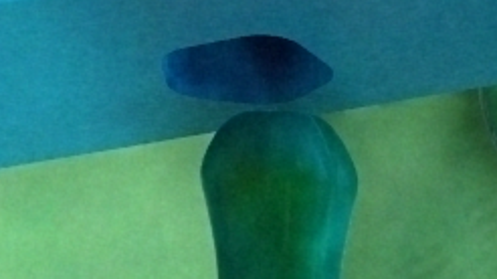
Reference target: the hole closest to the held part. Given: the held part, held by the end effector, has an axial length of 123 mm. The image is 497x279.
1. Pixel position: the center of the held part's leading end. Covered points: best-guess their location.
(277, 112)
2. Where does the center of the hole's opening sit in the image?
(247, 71)
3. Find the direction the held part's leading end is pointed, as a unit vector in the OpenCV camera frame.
[0.00, -0.94, 0.34]
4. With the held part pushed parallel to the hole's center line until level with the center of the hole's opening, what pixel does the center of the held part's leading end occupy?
(277, 94)
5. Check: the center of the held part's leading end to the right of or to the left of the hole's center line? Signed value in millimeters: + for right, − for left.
3.4
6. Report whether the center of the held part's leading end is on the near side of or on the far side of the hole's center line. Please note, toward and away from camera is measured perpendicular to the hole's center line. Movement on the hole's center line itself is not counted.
far side
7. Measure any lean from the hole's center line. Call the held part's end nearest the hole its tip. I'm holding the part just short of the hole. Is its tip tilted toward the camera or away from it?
Toward the camera.
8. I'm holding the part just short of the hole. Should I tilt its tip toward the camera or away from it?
Away from the camera.
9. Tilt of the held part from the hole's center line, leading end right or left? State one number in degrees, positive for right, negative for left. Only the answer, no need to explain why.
0
